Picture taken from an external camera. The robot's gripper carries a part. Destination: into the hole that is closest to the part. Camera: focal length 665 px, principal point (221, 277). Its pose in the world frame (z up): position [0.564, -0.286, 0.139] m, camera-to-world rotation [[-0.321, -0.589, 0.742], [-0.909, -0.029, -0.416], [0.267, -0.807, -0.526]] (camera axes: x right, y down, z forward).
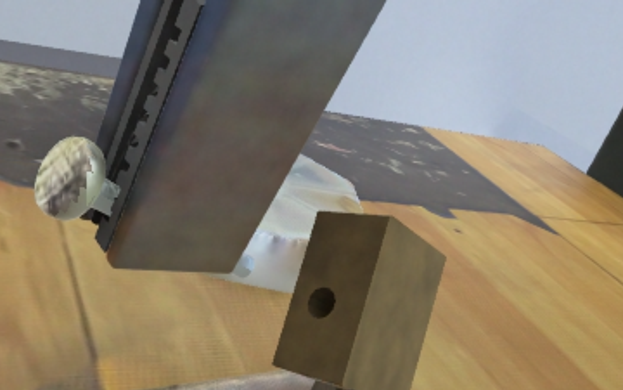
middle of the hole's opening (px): (321, 302)
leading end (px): (245, 267)
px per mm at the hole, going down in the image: 4.6
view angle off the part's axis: 41°
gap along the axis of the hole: 26.4 mm
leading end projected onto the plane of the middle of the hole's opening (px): (321, 303)
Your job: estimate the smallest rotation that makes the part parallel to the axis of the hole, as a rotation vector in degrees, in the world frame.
[-2, 1, -3]
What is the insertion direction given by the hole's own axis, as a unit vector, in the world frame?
[0.14, -0.89, -0.43]
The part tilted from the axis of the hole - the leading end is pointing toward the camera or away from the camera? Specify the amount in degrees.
away, 4°
